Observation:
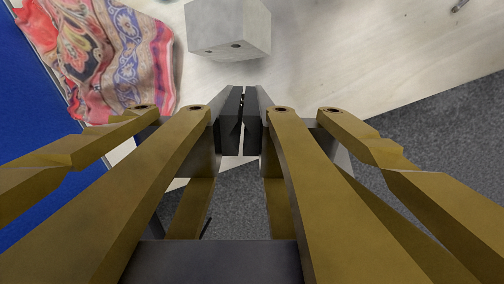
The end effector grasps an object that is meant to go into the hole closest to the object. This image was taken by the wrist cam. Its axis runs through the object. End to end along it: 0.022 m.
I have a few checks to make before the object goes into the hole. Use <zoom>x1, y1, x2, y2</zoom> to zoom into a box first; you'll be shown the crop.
<zoom>190, 20, 290, 120</zoom>
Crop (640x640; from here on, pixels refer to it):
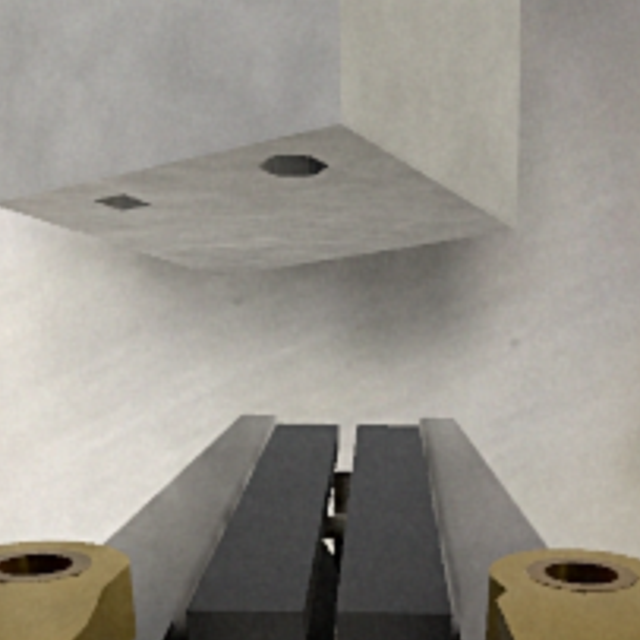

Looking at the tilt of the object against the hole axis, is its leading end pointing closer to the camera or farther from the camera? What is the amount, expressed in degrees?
2.4° farther

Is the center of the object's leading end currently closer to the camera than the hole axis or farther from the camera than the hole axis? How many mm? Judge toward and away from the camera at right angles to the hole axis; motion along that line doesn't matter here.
2.2 mm closer
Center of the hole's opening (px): (293, 166)
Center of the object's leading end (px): (345, 471)
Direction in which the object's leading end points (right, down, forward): [0.00, -0.98, -0.19]
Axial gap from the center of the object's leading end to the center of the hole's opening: 34.7 mm
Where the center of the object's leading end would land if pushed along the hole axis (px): (339, 160)
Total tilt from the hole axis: 2.5°
